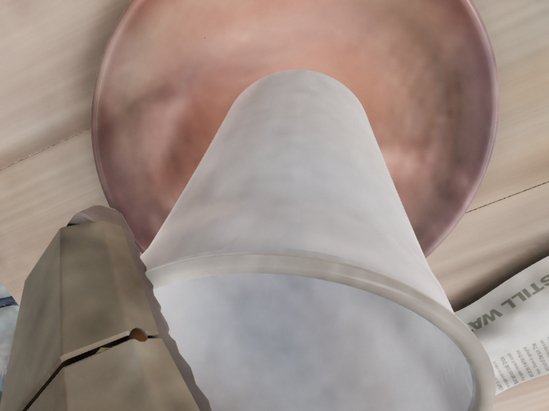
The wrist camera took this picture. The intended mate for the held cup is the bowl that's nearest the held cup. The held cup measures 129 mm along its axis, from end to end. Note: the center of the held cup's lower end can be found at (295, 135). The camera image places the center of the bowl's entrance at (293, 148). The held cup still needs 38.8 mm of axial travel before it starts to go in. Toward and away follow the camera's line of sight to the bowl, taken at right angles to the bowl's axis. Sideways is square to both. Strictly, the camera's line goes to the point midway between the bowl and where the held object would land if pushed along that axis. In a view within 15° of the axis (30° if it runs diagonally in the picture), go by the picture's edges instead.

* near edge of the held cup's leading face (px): (267, 74)
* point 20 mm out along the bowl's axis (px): (298, 160)
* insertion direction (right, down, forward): [0.00, -0.47, 0.88]
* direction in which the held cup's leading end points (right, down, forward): [0.14, -0.69, 0.71]
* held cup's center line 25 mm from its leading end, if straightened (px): (303, 152)
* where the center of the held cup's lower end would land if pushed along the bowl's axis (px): (286, 113)
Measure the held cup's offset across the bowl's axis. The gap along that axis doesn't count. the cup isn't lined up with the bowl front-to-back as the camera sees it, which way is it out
forward, toward the camera
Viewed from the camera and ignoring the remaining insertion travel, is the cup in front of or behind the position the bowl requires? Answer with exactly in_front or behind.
in_front
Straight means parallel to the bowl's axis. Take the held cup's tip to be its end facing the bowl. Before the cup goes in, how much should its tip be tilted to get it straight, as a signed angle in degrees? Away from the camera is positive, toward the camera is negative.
+12°
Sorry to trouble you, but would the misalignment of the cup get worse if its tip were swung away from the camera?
No
